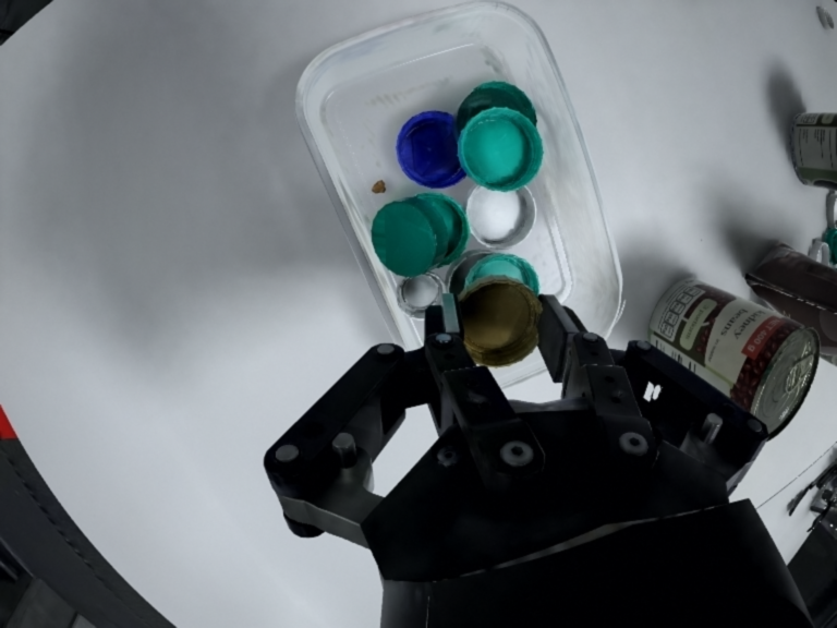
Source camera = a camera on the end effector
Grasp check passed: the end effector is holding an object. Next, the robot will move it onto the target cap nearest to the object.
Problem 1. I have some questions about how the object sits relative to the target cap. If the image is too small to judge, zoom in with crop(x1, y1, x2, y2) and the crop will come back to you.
crop(370, 150, 600, 380)
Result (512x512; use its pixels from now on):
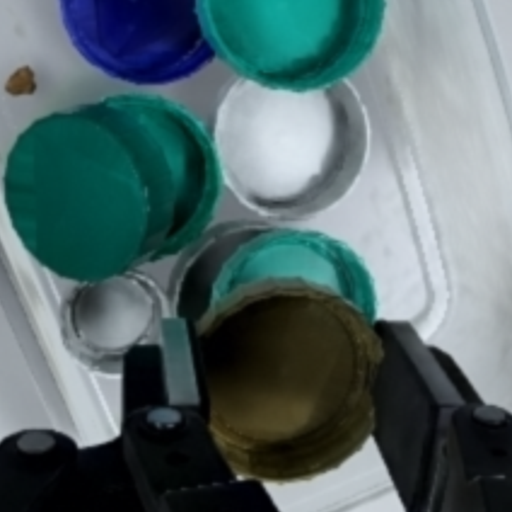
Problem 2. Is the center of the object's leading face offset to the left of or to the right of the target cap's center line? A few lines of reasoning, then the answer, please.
Leading end at (278, 368), target cap at (300, 318)
Gap along the axis ≈ 29.8 mm
Pushed straight on, it lands at (242, 327)
Its miss has a component of 58.0 px to the left
Scale that way ≈ 4.06 px/mm
Offset = 58.0 / 4.06 = 14.3 mm
Final answer: left
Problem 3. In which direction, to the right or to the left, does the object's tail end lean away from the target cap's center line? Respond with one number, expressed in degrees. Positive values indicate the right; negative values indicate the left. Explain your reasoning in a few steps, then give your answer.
Leading end at (278, 368)
10 mm back along its center line: (286, 388)
If it were straight, that would be at (292, 385)
The difference has a component of 6.1 px to the left
At about 4.98 px/mm, that's 6.1 / 4.98 = 1.2 mm
Its tail end leans asin(1.2 / 10) = 7° that way, so its leading end points to the right
Final answer: -7
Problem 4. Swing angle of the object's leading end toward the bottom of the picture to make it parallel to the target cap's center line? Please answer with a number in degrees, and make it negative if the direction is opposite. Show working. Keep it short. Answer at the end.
Leading end at (278, 368)
10 mm back along its center line: (286, 388)
If it were straight, that would be at (292, 385)
The difference has a component of 2.5 px toward the bottom of the picture
At about 4.97 px/mm, that's 2.5 / 4.97 = 0.5 mm
Its tail end leans asin(0.5 / 10) = 3° that way, so its leading end points toward the top of the picture
Final answer: 3
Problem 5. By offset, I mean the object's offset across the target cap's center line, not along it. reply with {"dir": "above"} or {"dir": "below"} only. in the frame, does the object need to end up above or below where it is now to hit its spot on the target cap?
{"dir": "above"}
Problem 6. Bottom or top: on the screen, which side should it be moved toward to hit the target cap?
top
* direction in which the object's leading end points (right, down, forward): [0.03, -0.37, 0.93]
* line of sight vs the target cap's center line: 24 degrees
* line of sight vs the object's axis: 24 degrees
